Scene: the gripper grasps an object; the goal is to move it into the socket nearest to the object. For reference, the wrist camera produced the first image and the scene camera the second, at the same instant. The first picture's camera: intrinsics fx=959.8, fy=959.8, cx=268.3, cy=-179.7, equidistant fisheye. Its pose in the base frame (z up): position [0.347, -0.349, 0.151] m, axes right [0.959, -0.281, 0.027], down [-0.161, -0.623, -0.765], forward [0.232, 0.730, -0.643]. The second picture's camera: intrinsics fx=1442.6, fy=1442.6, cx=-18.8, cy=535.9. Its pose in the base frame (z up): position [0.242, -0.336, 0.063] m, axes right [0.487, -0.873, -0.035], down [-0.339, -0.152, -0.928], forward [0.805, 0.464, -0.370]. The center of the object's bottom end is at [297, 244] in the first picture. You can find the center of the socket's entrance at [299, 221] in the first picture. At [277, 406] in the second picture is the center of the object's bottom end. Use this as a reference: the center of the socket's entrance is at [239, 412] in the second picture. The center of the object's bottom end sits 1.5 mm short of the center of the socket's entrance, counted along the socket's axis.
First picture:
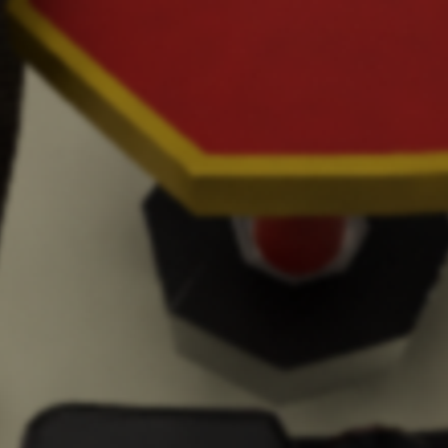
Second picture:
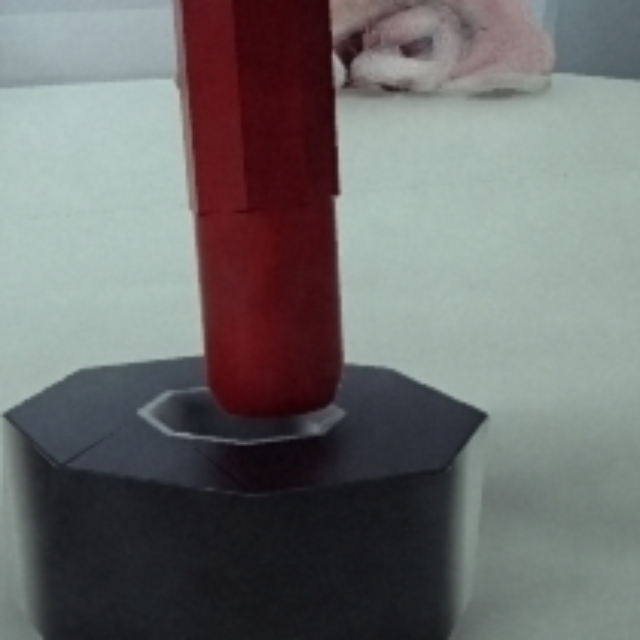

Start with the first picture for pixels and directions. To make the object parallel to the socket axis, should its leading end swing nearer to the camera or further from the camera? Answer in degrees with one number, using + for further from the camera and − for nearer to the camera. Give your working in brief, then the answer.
Leading end at [297, 244]
30 mm back along its center line: [312, 113]
If it were straight, that would be at [310, 140]
The difference has a component of 28.5 px further from the camera
At about 6.99 px/mm, that's 28.5 / 6.99 = 4.1 mm
Its back end leans asin(4.1 / 30) = 8° that way, so its leading end points nearer to the camera
=> 8
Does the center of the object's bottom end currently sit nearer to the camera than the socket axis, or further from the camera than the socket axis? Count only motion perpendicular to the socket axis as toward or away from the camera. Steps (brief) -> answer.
The first picture: leading end at [297, 244], socket at [299, 221]
The second picture: leading end at [277, 406], socket at [239, 412]
Let g be the gap along the axis, d the offset away from the first picture's camera, and s the offset to the right in the first picture
s ≈ 0.1 mm
In the first picture it looks -3.5 mm out along the axis: 0.44 g + 0.9 d = -3.5
In the second picture it looks 0.6 mm out along the axis: 0.96 g + 0.2 d + 0.21 s = 0.6
Solving: g = 1.6 mm, d = -4.7 mm
=> Nearer
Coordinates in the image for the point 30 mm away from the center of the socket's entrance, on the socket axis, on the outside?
[312, 115]
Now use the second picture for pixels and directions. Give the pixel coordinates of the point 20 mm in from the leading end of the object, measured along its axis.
[262, 194]
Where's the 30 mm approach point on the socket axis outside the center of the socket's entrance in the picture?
[250, 96]
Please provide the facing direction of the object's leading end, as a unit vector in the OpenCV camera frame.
[0.12, 0.96, 0.27]
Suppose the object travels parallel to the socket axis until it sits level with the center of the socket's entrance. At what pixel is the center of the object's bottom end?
[276, 422]
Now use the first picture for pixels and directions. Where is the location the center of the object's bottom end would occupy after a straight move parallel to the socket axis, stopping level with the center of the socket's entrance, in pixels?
[297, 249]
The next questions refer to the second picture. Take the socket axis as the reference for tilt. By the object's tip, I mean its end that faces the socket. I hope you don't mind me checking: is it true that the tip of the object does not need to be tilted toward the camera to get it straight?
Yes
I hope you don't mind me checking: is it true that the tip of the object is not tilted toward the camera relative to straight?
No
